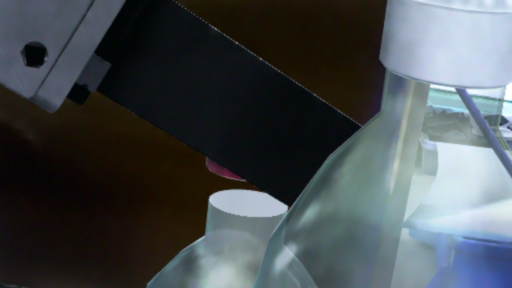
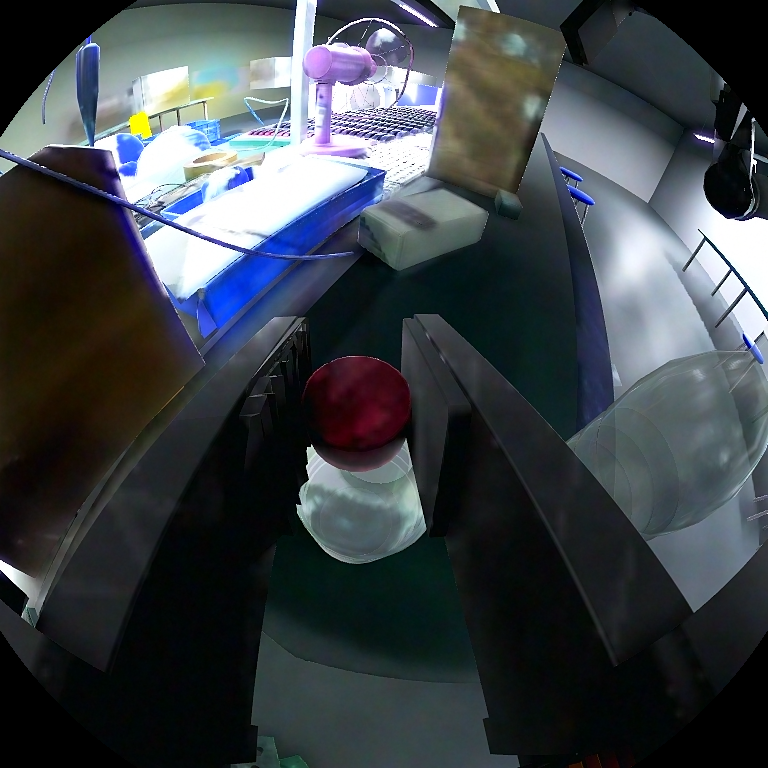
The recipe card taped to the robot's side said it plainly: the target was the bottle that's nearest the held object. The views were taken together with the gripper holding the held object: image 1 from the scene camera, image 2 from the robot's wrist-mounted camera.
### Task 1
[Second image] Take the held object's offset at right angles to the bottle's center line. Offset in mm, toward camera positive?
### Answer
-0.9 mm
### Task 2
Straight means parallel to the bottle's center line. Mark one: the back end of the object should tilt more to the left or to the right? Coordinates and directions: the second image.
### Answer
right
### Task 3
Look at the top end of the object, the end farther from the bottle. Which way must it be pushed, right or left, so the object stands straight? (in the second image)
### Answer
Right
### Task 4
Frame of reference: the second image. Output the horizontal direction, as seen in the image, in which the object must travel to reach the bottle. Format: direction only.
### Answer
right
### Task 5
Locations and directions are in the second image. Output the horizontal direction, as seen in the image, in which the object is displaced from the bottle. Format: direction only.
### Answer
left
